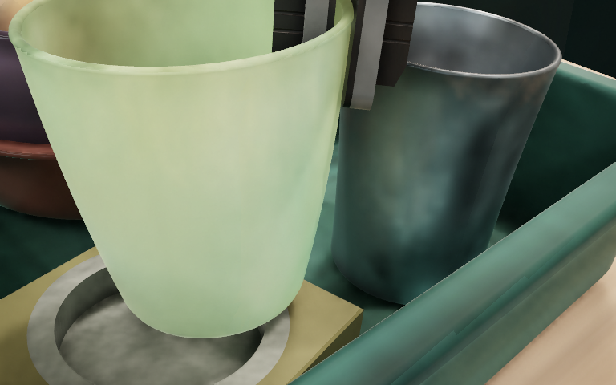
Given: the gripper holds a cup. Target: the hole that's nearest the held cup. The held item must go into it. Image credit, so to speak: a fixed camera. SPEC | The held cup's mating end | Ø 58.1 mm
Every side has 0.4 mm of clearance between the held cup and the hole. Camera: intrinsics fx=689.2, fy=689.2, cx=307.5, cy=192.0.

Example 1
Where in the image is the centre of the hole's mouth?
[163, 316]
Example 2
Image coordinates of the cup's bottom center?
[214, 279]
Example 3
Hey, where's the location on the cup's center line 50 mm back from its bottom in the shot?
[198, 129]
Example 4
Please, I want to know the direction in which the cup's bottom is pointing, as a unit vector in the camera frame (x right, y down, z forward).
[0.01, 0.85, 0.53]
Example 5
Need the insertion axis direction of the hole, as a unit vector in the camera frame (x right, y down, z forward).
[-0.10, 0.85, 0.52]
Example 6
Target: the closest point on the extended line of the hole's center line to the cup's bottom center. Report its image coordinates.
[162, 304]
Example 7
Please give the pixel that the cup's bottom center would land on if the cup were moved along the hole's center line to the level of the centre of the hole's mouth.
[214, 291]
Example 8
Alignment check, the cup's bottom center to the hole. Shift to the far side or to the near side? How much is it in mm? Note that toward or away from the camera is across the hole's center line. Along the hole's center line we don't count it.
Near side, 10.9 mm
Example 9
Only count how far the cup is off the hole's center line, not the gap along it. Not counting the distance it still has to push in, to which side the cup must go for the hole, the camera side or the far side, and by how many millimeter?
To the camera side, 10.9 mm.
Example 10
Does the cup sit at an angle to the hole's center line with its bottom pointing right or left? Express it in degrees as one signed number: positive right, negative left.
6
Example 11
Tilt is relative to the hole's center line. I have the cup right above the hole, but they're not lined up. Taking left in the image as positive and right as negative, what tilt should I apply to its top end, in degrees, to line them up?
-6°
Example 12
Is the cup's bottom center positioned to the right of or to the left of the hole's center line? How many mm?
Right, 14.7 mm
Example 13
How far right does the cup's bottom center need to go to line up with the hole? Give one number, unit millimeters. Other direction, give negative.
-14.7
